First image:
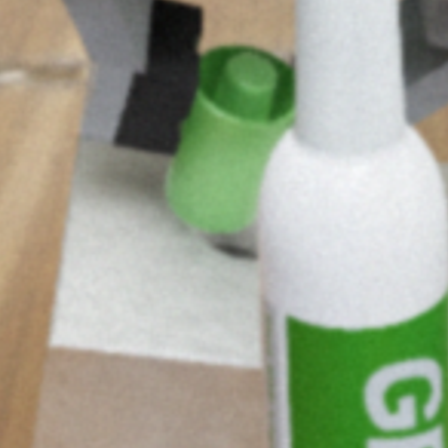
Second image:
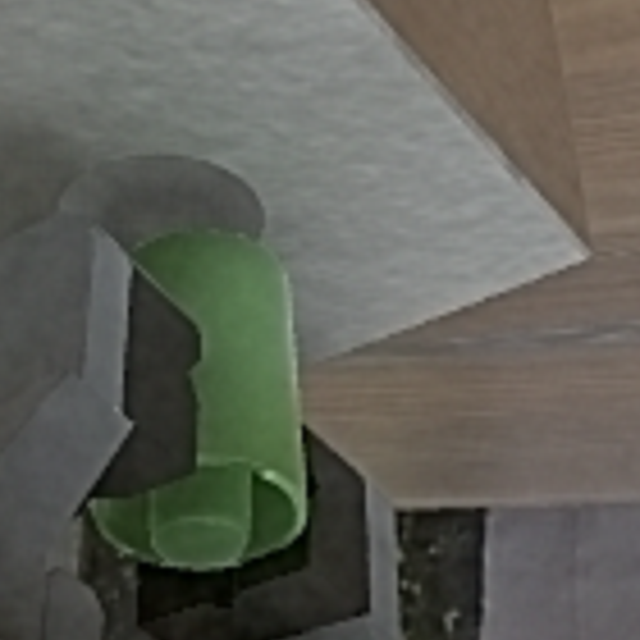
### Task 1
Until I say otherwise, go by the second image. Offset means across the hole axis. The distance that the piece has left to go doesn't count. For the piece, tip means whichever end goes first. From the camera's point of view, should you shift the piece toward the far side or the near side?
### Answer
The near side
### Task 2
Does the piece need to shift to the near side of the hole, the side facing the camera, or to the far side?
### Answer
near
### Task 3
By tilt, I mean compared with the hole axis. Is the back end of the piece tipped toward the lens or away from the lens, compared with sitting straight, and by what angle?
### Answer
Toward the lens, 4°
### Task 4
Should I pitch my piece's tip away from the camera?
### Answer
No.
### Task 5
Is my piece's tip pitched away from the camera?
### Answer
Yes.
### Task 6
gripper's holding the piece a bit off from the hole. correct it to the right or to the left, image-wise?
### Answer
to the left
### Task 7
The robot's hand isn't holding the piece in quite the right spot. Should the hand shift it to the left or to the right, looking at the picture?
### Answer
It should shift it to the left.
